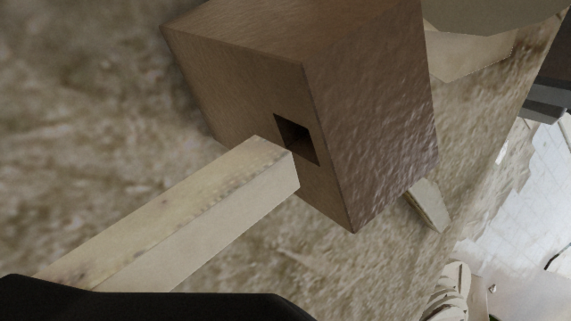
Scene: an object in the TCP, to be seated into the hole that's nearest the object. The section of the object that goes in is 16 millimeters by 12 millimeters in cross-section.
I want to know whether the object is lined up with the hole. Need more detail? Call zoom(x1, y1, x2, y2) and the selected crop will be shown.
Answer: zoom(100, 21, 400, 321)
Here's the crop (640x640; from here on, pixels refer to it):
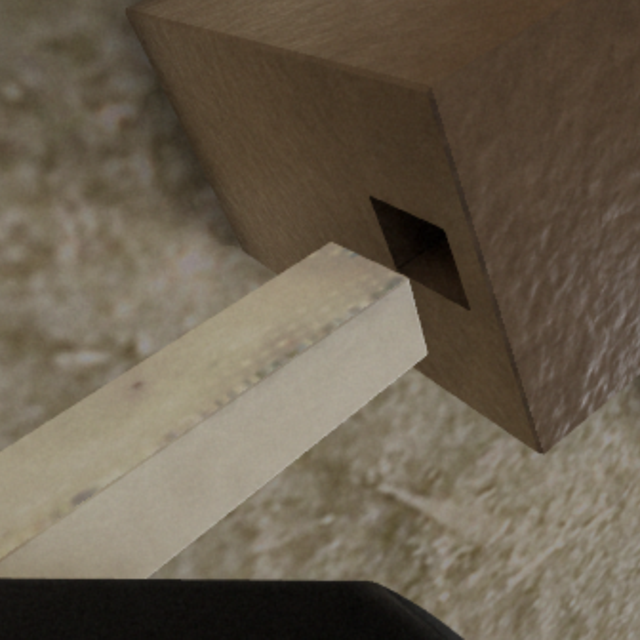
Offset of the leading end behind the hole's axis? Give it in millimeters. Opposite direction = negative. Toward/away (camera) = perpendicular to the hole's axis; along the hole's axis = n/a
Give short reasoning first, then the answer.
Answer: Leading end at (381, 294), hole at (418, 251)
Gap along the axis ≈ 8.8 mm
Pushed straight in, it lands at (436, 256)
Its miss has a component of 12.0 px toward the viewer
Scale that way ≈ 3.04 px/mm
Offset = 12.0 / 3.04 = 3.9 mm
Final answer: -3.9
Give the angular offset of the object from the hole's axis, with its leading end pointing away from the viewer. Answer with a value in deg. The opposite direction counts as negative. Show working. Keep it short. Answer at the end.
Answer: If it were straight, the object would be seen about 71° from end-on
It's seen about 67° from end-on
Its rear end leans 71 - 67 = 4° toward the viewer, so its leading end points away from the viewer
Final answer: 4
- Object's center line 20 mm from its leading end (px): (247, 387)
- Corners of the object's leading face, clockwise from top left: (331, 239), (410, 275), (434, 351), (356, 309)
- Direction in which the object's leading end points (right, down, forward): [0.75, -0.53, 0.40]
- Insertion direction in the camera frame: [0.77, -0.54, 0.33]
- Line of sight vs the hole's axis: 68 degrees
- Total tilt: 4 degrees
